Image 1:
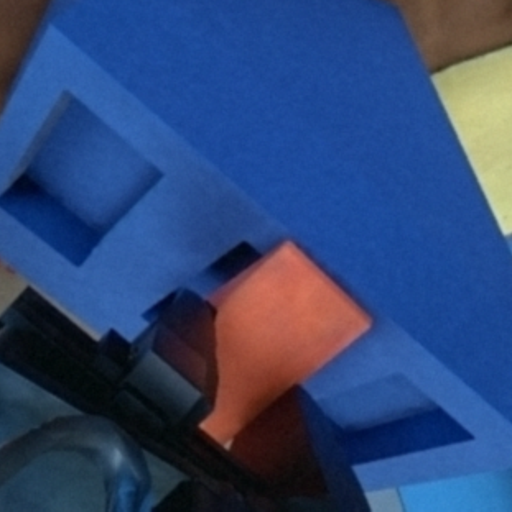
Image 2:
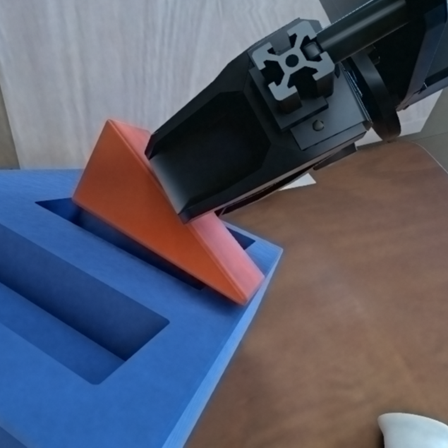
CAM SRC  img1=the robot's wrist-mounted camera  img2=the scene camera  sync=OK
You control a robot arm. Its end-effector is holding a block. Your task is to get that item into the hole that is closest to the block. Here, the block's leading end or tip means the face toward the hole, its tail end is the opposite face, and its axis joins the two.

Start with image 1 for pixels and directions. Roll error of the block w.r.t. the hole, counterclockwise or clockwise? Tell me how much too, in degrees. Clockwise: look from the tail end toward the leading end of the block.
0°
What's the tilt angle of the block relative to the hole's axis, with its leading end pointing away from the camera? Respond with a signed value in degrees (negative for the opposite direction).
5
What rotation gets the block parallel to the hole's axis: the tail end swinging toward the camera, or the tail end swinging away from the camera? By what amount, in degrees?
5° away
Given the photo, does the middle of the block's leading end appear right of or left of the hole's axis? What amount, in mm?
9 mm right
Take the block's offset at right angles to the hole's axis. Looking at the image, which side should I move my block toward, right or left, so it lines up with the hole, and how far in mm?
Left, 9 mm
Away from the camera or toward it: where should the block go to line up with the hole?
Away from it
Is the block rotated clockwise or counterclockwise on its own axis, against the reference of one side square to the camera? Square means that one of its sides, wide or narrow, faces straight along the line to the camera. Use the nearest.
Clockwise
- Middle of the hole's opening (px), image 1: [227, 316]
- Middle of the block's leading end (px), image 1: [260, 322]
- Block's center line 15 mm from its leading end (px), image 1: [238, 365]
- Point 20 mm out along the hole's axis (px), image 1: [196, 373]
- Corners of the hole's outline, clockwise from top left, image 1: [139, 315], [244, 240], [335, 317], [214, 374]
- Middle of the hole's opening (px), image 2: [134, 235]
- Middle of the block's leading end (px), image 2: [168, 244]
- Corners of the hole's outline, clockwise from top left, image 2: [33, 202], [85, 195], [228, 266], [201, 291]
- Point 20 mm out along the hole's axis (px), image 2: [155, 178]
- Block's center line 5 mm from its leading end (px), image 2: [176, 229]
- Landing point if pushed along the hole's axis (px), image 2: [164, 256]
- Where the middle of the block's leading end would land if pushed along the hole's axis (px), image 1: [265, 311]
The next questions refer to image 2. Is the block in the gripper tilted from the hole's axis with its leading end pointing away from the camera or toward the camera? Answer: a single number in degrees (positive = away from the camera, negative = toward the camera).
-1
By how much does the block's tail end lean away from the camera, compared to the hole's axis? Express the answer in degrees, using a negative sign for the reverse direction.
1
